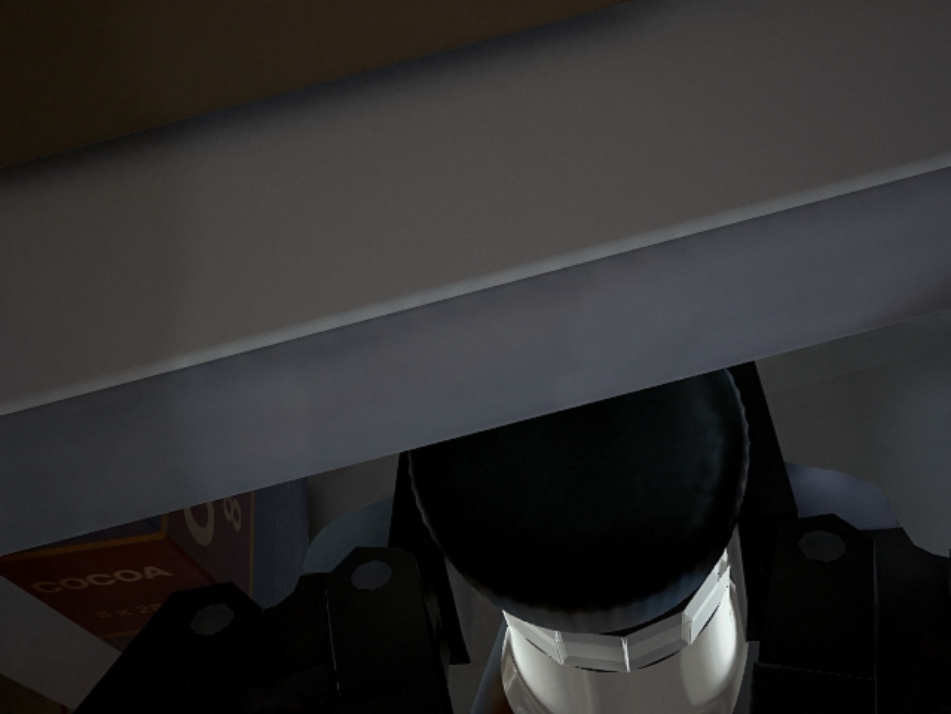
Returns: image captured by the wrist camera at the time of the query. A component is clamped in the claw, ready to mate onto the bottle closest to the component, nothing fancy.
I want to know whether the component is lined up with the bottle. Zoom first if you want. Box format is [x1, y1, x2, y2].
[310, 244, 780, 714]
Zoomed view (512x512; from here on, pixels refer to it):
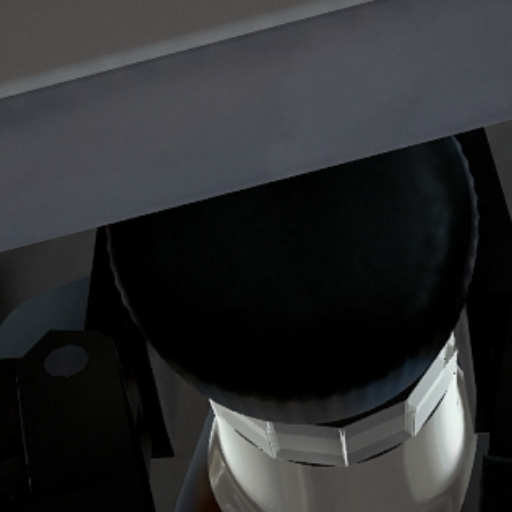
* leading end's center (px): [296, 250]
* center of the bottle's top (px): [319, 299]
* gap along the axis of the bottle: 9.4 mm
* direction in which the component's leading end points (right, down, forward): [0.15, 0.39, 0.91]
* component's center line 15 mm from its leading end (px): [288, 210]

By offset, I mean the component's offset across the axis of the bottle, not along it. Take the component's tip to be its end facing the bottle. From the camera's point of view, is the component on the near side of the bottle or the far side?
The far side.

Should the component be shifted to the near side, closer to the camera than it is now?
Yes

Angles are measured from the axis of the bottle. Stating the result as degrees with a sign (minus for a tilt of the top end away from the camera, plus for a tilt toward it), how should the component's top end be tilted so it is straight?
-8°

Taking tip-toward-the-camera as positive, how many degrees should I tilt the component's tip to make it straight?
8 degrees
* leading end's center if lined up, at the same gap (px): [314, 269]
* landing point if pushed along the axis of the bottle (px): [301, 281]
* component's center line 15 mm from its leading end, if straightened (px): [287, 193]
